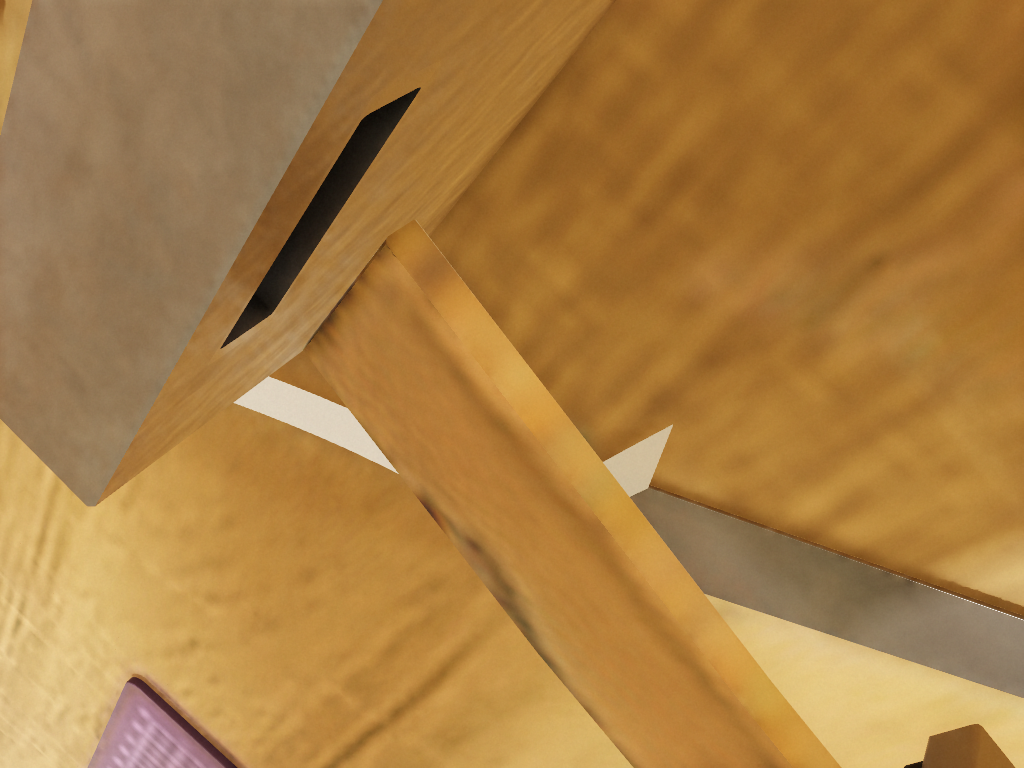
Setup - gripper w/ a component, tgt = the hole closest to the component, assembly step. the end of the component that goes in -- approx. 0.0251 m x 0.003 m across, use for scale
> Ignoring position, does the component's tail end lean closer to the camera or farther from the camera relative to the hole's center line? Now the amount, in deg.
0°
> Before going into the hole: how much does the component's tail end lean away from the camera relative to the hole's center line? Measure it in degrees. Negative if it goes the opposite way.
0
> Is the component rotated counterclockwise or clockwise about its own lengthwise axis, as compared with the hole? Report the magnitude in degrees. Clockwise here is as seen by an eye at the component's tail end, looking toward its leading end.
16° counterclockwise
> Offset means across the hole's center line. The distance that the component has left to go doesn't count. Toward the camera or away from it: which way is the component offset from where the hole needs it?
Away
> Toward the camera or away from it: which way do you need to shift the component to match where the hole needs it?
Toward
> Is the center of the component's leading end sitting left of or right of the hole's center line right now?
left
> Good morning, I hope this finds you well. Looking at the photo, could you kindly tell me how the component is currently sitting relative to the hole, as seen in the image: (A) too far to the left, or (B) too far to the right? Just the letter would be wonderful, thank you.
A
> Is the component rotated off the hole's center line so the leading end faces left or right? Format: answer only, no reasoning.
right
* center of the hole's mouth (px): (310, 232)
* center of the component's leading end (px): (349, 289)
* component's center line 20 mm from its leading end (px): (508, 490)
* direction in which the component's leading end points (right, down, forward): [-0.62, -0.78, -0.03]
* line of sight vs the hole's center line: 77°
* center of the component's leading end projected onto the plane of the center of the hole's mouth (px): (308, 248)
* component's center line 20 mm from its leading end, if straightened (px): (527, 473)
